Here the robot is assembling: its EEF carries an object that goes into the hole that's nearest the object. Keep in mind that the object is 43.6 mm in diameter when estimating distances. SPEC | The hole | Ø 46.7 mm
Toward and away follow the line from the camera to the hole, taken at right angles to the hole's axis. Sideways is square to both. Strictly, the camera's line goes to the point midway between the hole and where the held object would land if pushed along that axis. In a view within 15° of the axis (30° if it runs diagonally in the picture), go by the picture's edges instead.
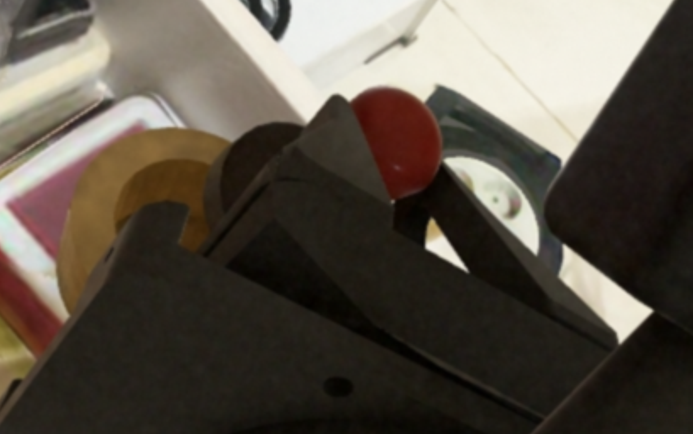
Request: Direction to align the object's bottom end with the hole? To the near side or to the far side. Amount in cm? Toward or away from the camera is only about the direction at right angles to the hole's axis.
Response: 0.4 cm to the far side

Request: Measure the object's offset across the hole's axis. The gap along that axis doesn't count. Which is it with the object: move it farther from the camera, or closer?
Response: Move it farther from the camera, 4 mm.

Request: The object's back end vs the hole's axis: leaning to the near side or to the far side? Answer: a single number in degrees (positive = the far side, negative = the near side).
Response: -6.2

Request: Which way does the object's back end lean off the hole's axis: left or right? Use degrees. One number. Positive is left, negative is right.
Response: -12.7

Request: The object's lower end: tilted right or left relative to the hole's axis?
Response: Left
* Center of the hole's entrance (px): [188, 220]
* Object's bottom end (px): [272, 206]
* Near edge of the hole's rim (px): [152, 277]
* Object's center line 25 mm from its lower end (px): [314, 183]
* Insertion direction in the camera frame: [-0.44, 0.48, 0.76]
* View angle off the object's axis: 30.3°
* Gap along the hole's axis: 4.0 cm
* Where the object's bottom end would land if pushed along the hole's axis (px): [235, 260]
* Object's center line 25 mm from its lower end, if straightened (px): [301, 165]
